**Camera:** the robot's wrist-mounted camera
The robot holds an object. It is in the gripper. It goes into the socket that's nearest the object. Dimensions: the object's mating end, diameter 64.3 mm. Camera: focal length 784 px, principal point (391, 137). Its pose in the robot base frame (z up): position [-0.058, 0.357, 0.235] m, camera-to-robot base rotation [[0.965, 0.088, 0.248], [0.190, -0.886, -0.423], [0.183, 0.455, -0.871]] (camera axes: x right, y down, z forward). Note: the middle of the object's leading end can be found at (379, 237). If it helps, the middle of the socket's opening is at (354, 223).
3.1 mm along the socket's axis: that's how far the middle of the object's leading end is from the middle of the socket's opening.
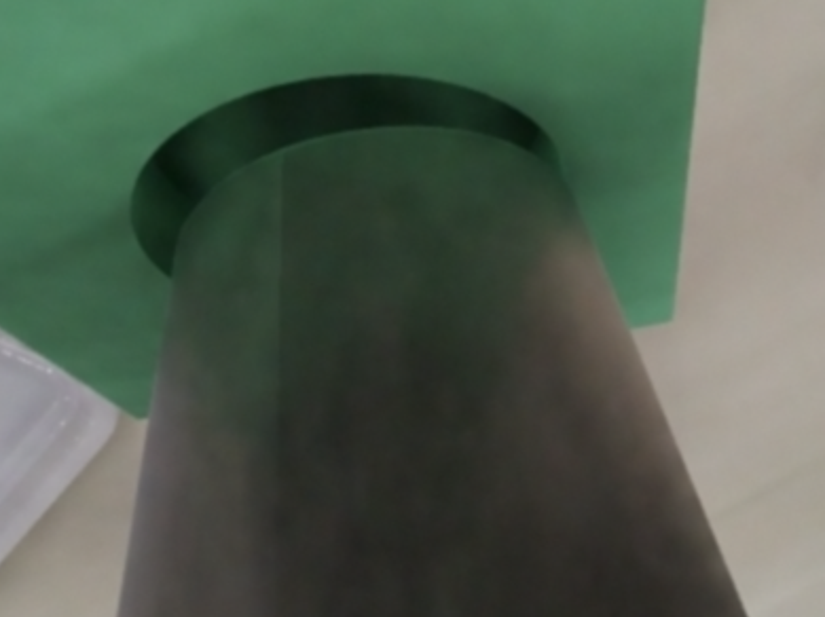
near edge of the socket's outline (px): (338, 75)
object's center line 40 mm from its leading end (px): (411, 511)
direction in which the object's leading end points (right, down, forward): [-0.11, -0.80, 0.59]
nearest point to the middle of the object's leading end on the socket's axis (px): (355, 239)
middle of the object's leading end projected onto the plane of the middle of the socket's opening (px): (377, 220)
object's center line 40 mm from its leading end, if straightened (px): (405, 509)

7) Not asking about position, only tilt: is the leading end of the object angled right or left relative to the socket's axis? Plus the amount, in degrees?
left, 1°

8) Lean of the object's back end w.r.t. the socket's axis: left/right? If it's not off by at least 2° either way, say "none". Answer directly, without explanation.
none

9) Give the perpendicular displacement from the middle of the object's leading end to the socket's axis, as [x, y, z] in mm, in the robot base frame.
[-3.6, -1.0, -0.4]

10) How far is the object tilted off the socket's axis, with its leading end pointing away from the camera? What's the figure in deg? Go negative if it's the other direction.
-3

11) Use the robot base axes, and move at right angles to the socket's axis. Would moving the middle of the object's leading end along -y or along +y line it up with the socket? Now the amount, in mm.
-y, 1.0 mm
